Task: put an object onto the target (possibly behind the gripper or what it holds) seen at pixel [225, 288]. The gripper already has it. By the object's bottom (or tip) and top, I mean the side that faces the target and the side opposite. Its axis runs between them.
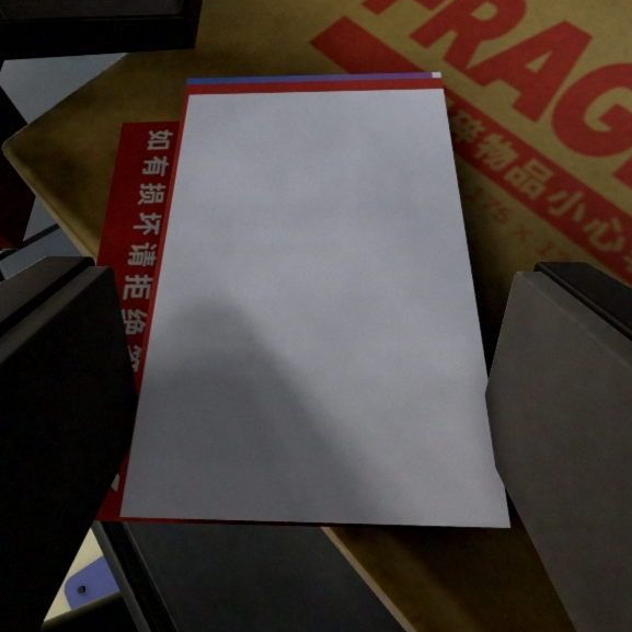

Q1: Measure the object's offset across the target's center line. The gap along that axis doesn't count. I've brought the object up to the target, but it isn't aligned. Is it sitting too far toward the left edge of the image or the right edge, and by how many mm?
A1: The right edge, 17 mm
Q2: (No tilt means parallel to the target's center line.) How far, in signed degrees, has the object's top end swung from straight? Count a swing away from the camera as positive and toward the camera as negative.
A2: +4°
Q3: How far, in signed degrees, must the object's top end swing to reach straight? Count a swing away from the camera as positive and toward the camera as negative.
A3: -4°
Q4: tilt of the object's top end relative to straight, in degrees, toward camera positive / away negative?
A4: -4°
